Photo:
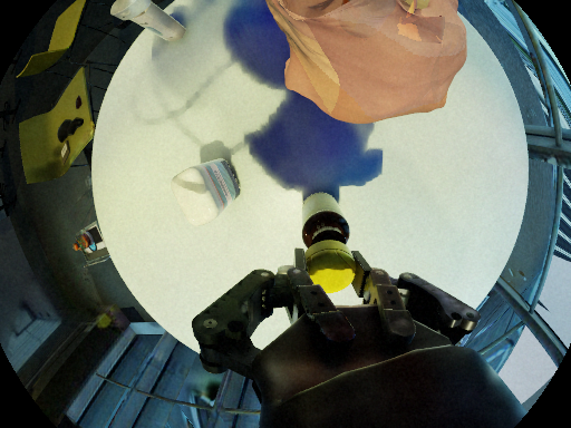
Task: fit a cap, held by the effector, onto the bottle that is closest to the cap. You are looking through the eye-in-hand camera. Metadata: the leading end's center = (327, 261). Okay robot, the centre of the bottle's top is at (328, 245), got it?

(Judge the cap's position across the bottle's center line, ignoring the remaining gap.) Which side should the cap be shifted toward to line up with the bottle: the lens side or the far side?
the far side
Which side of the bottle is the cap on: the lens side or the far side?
the lens side
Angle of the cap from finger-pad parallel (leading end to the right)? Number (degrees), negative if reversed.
1
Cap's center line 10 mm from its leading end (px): (328, 269)
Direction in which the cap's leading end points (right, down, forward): [0.05, -0.44, 0.90]
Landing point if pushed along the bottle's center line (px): (323, 243)
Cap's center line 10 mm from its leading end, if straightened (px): (328, 268)
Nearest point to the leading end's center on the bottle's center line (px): (332, 264)
